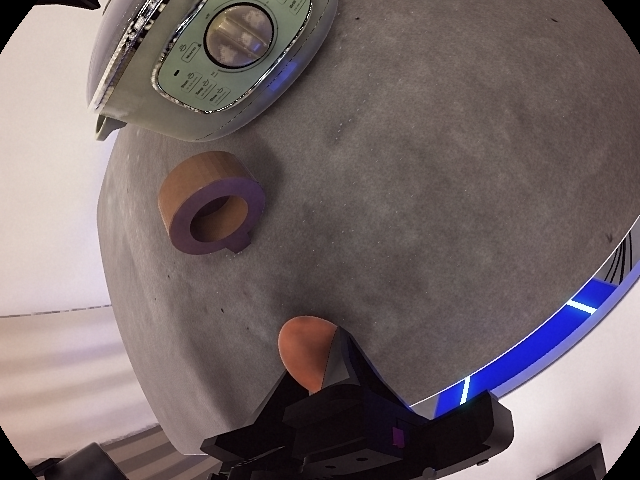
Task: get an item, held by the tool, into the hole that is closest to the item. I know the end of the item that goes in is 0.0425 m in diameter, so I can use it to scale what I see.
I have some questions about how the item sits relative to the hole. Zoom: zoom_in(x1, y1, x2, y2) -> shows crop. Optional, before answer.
zoom_in(130, 140, 390, 400)
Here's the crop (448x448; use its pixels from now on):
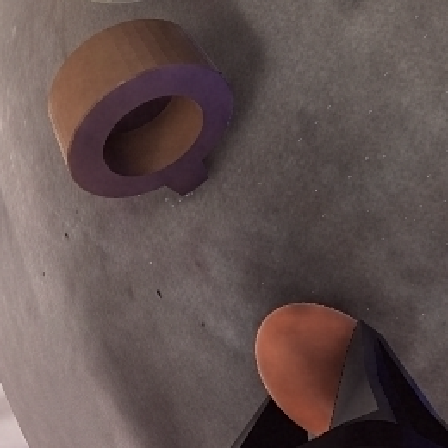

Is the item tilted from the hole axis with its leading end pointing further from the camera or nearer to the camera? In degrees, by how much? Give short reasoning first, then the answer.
If it were straight, the item would be seen about 80° from end-on
It's seen about 80° from end-on
Its tail end leans 80 - 80 = 0°
Final answer: 0 degrees

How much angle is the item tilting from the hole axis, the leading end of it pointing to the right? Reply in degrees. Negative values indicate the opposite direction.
-10

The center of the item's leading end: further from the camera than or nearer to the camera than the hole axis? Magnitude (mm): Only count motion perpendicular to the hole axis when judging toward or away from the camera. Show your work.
Leading end at (268, 315), hole at (154, 138)
Gap along the axis ≈ 79.2 mm
Pushed straight in, it lands at (169, 161)
Its miss has a component of 27.0 px further from the camera
Scale that way ≈ 1.36 px/mm
Offset = 27.0 / 1.36 = 19.9 mm
Final answer: further, 19.9 mm

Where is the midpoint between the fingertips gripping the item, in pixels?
(331, 359)

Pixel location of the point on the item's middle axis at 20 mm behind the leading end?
(307, 353)

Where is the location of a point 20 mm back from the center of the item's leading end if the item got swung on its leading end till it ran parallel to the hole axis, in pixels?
(300, 359)
